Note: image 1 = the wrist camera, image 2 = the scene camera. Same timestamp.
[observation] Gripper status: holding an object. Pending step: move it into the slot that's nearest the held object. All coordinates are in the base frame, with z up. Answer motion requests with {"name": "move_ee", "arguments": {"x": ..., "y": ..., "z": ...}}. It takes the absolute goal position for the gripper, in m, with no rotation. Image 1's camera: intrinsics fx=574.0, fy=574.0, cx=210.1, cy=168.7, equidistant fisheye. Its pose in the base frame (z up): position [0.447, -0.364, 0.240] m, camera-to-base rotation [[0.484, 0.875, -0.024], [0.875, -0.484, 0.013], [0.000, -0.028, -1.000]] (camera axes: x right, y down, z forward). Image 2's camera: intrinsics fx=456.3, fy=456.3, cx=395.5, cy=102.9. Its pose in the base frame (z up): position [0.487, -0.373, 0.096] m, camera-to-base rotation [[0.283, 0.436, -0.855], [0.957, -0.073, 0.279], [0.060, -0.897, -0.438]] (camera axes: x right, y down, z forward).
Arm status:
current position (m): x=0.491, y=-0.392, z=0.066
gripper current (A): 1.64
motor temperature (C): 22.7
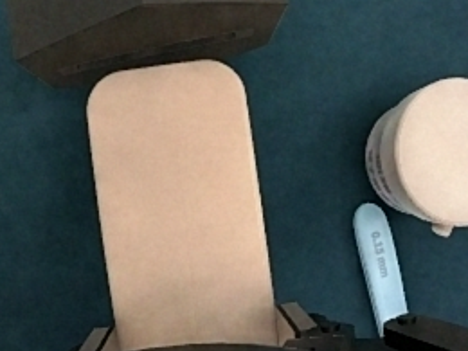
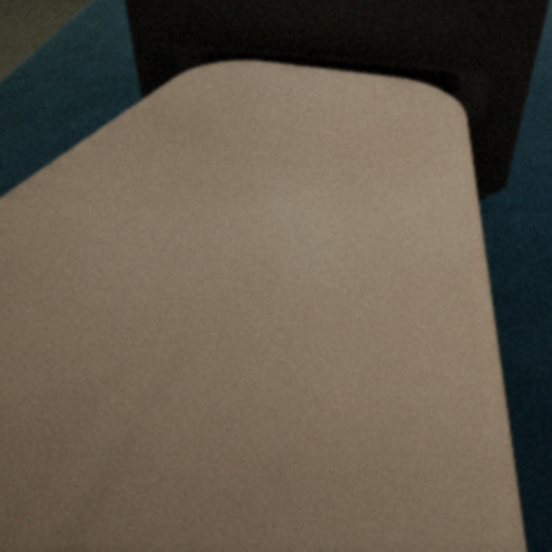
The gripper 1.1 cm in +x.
{"name": "move_ee", "arguments": {"x": 0.502, "y": -0.392, "z": 0.066}}
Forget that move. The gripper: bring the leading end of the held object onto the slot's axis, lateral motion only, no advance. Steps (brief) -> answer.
Now at x=0.491, y=-0.392, z=0.066
Move by x=0.000, y=-0.001, z=-0.002
x: 0.491 + 0.000 = 0.491
y: -0.392 - 0.001 = -0.393
z: 0.066 - 0.002 = 0.064
Answer: {"name": "move_ee", "arguments": {"x": 0.491, "y": -0.393, "z": 0.064}}
